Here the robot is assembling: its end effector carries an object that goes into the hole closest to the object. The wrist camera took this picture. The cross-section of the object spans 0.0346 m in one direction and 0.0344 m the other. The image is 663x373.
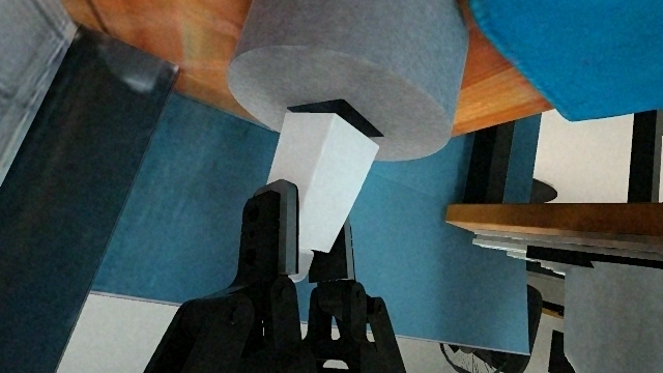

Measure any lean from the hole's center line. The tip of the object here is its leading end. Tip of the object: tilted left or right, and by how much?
Right by 4°
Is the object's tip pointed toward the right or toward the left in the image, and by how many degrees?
Toward the right, 4°
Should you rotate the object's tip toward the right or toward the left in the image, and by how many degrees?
Toward the left, 4°
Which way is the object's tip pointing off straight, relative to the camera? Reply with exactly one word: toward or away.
toward
